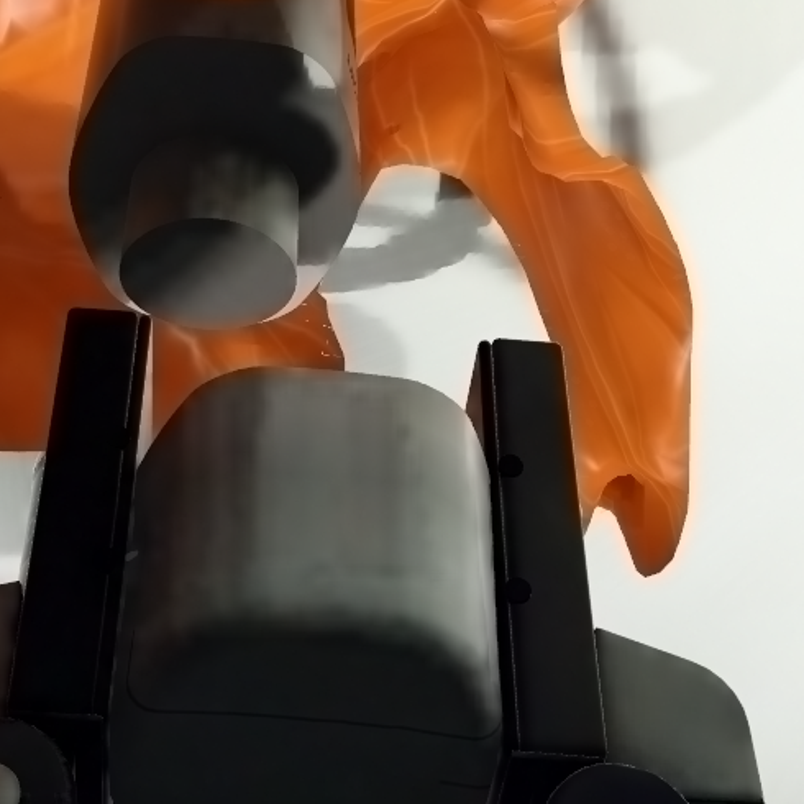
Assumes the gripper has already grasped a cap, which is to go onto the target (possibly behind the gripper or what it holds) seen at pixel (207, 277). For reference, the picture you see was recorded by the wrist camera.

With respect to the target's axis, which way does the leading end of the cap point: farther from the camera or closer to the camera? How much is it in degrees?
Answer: Closer, 0.4 degrees

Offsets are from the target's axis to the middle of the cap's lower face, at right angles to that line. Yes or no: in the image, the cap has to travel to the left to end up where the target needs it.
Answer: Yes

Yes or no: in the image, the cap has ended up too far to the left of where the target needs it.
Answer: No

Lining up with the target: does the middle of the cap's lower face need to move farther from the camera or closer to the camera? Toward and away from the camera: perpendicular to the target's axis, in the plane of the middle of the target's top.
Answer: Farther

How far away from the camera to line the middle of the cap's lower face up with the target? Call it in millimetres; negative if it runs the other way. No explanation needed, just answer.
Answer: 7

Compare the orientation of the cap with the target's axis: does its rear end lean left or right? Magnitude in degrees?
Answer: Left, 0.6 degrees

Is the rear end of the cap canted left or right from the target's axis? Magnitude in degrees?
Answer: Left, 0.6 degrees

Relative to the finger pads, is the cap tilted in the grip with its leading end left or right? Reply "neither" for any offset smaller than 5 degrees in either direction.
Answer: neither
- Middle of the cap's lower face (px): (307, 527)
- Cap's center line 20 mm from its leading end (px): (301, 766)

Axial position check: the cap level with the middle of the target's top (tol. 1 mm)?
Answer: No
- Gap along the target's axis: 32 mm
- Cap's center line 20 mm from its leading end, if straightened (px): (303, 765)
